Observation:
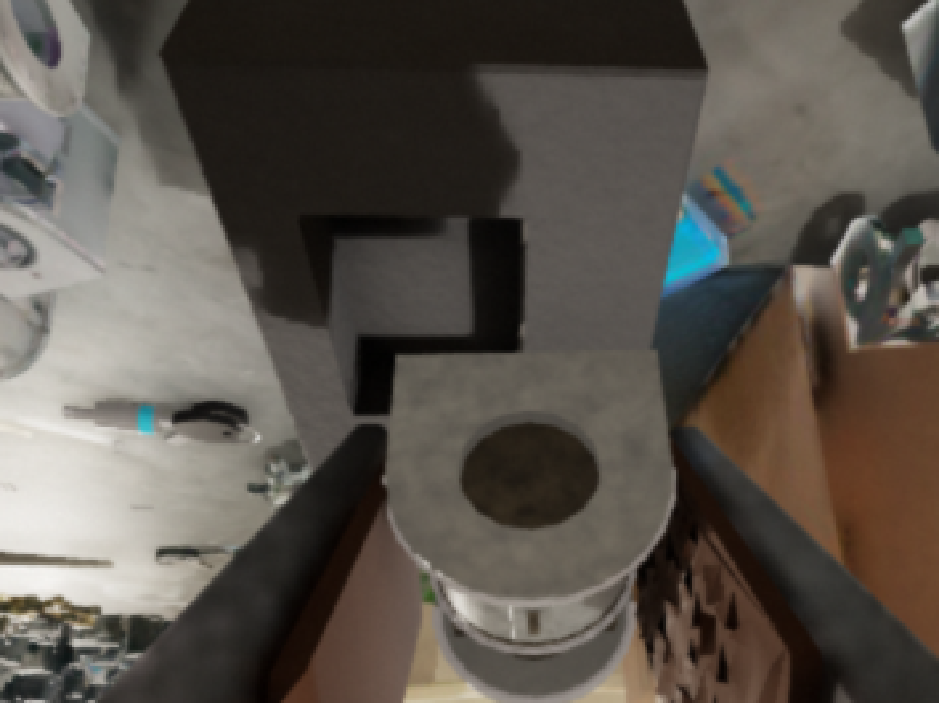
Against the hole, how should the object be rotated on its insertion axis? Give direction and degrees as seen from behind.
Clockwise 3°
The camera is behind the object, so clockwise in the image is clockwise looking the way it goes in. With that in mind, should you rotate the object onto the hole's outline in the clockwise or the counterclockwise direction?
Rotate it in the clockwise direction.
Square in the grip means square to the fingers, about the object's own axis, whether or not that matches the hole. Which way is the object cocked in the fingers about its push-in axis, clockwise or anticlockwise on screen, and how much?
anticlockwise, 2°
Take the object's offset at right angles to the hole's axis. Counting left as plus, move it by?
15.4 mm
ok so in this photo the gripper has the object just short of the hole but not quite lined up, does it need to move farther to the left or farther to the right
farther to the left
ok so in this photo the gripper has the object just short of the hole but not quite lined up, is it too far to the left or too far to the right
too far to the right
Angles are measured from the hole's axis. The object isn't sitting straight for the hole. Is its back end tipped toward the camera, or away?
Away
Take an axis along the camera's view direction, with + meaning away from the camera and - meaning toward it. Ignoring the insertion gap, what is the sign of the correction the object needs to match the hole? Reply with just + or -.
+
